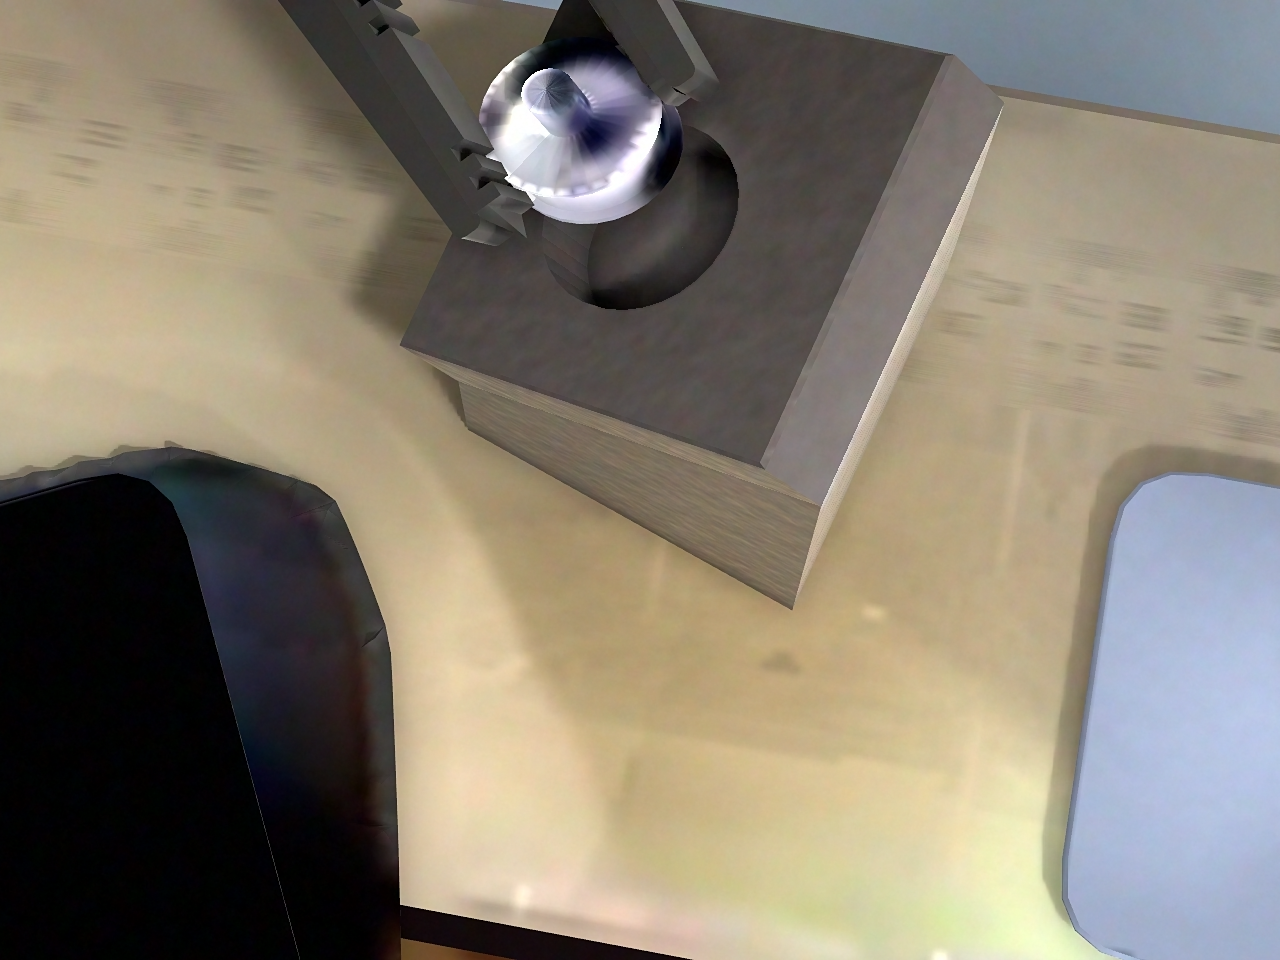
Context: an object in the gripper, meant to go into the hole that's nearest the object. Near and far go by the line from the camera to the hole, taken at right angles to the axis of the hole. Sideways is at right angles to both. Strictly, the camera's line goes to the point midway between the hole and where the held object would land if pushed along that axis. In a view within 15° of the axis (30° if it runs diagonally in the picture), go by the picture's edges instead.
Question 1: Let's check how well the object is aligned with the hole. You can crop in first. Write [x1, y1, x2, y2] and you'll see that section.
[380, 0, 860, 480]
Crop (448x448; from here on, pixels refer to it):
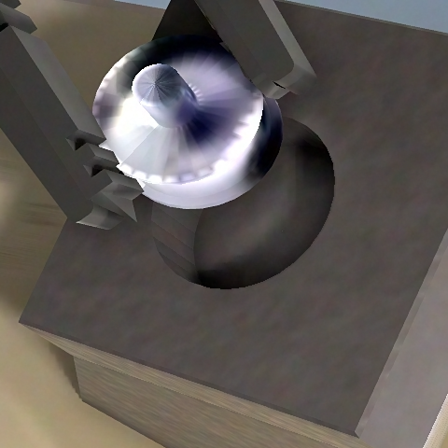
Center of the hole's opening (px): (241, 200)
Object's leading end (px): (199, 135)
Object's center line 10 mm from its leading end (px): (166, 102)
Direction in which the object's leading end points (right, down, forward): [0.40, 0.33, 0.85]
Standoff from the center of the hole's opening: 2.5 mm
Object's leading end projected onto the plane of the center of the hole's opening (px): (210, 144)

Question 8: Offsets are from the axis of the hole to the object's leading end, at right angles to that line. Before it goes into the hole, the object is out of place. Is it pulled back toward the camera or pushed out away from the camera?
Pushed out

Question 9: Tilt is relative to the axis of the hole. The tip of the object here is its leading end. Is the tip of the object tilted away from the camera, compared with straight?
Yes

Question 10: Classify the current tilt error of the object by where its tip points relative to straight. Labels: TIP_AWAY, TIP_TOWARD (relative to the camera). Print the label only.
TIP_AWAY
